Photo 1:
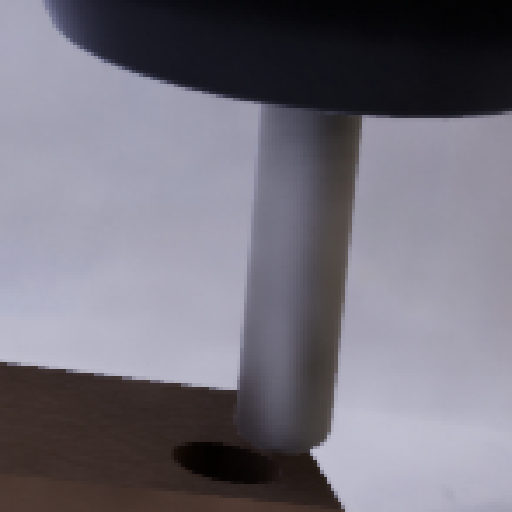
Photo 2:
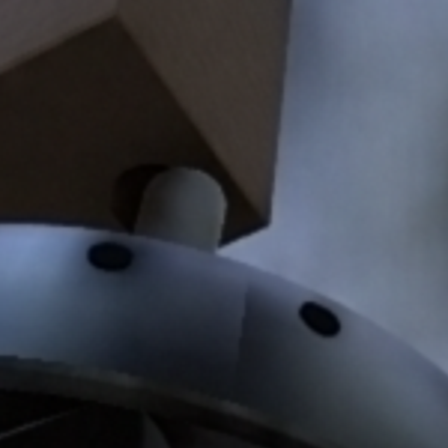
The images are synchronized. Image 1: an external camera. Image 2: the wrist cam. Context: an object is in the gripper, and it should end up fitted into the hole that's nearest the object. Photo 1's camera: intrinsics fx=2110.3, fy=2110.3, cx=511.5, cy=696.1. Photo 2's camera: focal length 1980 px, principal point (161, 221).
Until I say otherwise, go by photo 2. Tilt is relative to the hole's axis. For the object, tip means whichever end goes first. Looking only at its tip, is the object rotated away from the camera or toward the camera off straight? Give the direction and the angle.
Toward the camera, 6°
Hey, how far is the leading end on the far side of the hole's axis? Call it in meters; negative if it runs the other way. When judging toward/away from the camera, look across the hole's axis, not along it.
-0.003
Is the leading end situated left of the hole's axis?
no
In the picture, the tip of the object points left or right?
right
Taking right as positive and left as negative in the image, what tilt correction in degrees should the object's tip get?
-3°
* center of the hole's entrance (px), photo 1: (227, 462)
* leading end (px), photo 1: (282, 441)
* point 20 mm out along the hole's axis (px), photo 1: (269, 218)
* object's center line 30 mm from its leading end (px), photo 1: (315, 66)
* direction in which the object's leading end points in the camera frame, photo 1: [-0.13, 0.87, 0.48]
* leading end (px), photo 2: (186, 192)
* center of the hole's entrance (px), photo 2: (154, 201)
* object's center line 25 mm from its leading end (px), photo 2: (142, 385)
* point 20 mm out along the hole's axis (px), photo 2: (130, 334)
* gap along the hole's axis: 0.002 m
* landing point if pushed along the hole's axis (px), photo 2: (188, 179)
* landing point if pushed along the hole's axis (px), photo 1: (277, 465)
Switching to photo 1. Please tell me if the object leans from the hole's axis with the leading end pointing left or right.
right
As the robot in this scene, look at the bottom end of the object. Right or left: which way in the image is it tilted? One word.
right
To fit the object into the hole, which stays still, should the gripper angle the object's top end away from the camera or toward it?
Angle the top end 5 degrees away from the camera.
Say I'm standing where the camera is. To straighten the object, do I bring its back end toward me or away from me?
Away
